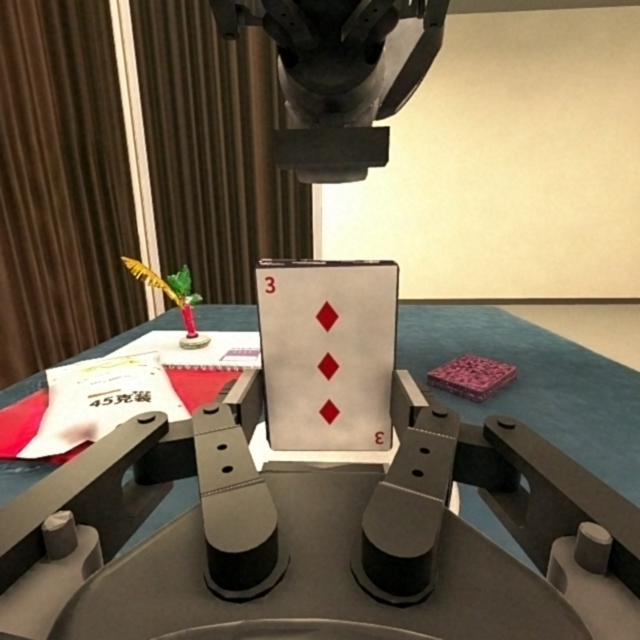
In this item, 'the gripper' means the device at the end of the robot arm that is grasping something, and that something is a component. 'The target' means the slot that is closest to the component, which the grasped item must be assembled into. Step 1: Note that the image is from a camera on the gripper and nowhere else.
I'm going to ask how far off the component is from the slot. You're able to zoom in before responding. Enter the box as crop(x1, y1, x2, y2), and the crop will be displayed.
crop(120, 160, 480, 520)
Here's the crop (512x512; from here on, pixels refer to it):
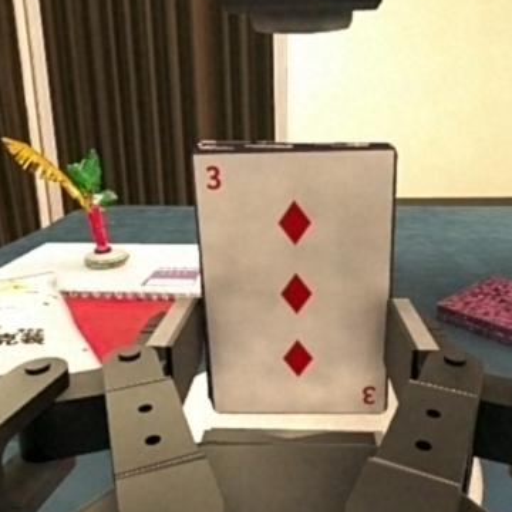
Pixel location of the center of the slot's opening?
(298, 438)
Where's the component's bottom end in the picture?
(296, 409)
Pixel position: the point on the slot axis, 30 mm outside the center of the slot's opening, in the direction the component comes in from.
(297, 362)
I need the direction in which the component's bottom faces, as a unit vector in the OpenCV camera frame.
[0.02, 0.96, 0.29]
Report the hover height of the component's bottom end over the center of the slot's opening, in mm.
14
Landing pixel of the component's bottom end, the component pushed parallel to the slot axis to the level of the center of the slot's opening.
(297, 444)
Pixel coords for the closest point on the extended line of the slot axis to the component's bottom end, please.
(298, 403)
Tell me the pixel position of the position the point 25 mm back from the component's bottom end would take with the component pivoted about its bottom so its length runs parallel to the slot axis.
(296, 343)
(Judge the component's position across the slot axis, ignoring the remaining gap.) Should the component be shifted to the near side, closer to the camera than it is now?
No
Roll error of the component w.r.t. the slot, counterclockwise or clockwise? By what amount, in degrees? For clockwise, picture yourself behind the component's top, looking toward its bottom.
0.5 deg counterclockwise
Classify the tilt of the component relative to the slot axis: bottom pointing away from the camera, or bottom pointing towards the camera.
Away
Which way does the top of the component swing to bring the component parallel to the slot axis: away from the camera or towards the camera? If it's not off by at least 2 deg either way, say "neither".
Away
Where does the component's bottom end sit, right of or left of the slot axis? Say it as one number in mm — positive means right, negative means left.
0
